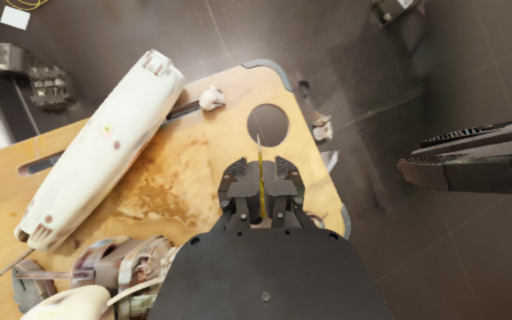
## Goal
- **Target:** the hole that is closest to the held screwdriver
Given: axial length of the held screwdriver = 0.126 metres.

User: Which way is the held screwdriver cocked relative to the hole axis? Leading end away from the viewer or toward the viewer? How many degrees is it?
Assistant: away, 8°
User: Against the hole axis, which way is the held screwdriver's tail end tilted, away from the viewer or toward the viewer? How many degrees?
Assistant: toward, 8°
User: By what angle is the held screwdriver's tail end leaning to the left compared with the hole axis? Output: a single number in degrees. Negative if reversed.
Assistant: 0
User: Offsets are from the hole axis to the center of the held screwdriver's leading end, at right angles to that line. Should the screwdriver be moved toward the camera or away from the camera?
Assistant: toward the camera
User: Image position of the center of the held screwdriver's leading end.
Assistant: (263, 213)
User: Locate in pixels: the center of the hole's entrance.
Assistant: (255, 219)
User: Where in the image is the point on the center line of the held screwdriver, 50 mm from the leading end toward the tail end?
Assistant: (262, 187)
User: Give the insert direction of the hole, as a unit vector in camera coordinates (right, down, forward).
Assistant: [0.08, 0.96, 0.28]
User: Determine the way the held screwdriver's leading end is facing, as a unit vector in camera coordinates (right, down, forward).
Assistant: [0.07, 0.91, 0.41]
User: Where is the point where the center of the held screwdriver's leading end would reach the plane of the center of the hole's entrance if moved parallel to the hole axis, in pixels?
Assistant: (263, 215)
